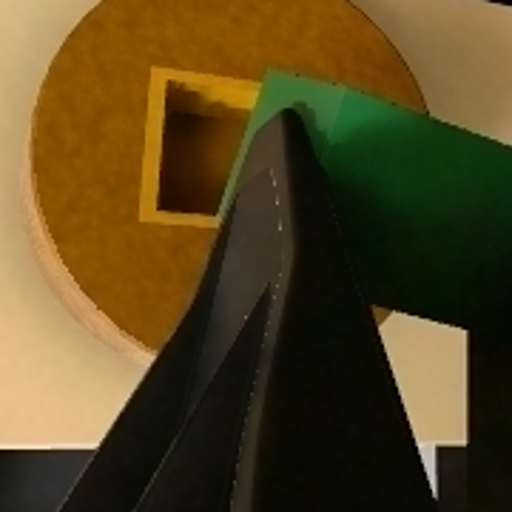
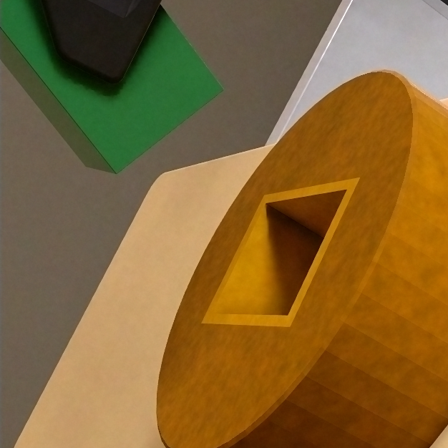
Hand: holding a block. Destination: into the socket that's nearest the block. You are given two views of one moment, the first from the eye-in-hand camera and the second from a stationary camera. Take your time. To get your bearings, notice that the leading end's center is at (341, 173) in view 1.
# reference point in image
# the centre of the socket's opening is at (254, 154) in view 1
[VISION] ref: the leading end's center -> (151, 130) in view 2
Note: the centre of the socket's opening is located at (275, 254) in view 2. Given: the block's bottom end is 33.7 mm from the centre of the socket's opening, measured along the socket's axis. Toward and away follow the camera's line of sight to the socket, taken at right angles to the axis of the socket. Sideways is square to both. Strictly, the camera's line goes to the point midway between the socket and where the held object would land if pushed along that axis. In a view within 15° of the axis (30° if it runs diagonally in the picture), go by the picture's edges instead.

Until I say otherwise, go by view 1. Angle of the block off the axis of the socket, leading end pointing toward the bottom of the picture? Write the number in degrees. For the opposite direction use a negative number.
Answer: -17
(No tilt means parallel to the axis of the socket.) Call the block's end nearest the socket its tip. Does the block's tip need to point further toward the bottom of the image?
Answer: Yes
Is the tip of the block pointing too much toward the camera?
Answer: No
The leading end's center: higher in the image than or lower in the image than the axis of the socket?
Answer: Lower
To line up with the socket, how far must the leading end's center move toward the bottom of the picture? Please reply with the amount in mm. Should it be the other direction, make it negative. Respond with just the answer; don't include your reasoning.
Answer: -11.6
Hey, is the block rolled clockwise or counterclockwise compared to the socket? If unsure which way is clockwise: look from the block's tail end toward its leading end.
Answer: Clockwise
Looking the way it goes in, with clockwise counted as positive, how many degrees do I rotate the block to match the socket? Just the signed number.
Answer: -11
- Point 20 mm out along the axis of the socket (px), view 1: (287, 131)
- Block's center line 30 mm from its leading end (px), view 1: (415, 211)
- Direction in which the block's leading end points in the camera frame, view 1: [-0.33, -0.10, 0.94]
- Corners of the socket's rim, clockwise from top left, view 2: (265, 203), (347, 189), (287, 315), (211, 313)
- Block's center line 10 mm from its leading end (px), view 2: (120, 90)
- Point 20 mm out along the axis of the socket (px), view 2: (194, 207)
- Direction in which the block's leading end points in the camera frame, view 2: [0.57, 0.78, 0.26]
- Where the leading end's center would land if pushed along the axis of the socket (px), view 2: (286, 211)
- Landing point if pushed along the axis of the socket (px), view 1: (277, 205)
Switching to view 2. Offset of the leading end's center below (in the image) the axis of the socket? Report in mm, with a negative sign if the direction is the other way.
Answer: -8.8
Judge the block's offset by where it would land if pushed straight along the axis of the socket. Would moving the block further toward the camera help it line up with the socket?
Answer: Yes
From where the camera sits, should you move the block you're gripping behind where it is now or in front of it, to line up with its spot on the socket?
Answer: In front
